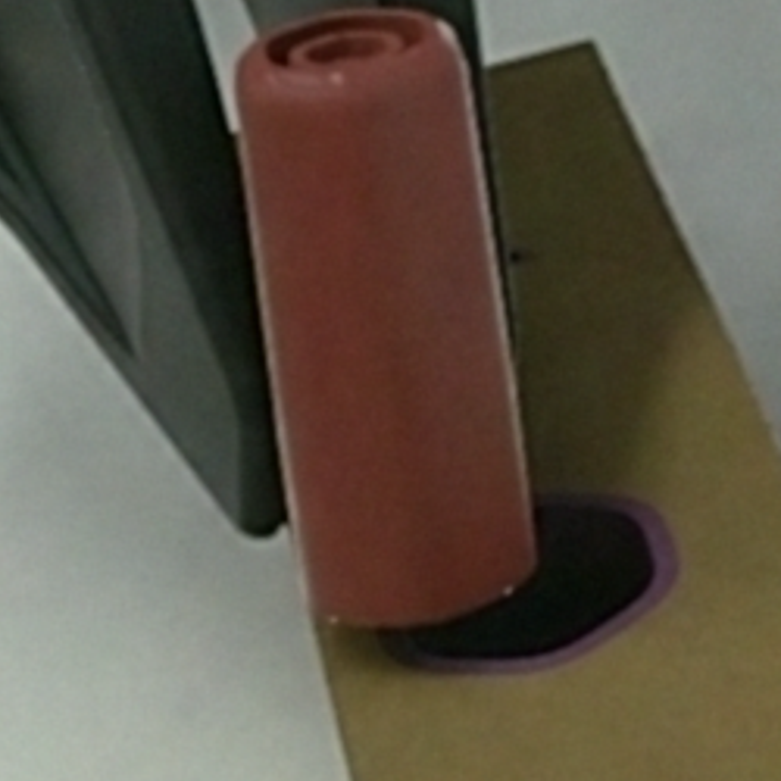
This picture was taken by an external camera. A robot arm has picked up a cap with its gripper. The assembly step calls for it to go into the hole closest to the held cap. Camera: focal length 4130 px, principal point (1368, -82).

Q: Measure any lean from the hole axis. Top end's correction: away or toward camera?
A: toward
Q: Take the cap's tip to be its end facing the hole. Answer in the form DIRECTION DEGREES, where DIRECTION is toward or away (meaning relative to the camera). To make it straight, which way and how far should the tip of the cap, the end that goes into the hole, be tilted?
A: away 8
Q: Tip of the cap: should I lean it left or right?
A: Right.
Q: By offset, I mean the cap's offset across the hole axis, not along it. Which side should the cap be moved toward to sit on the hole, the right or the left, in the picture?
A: right
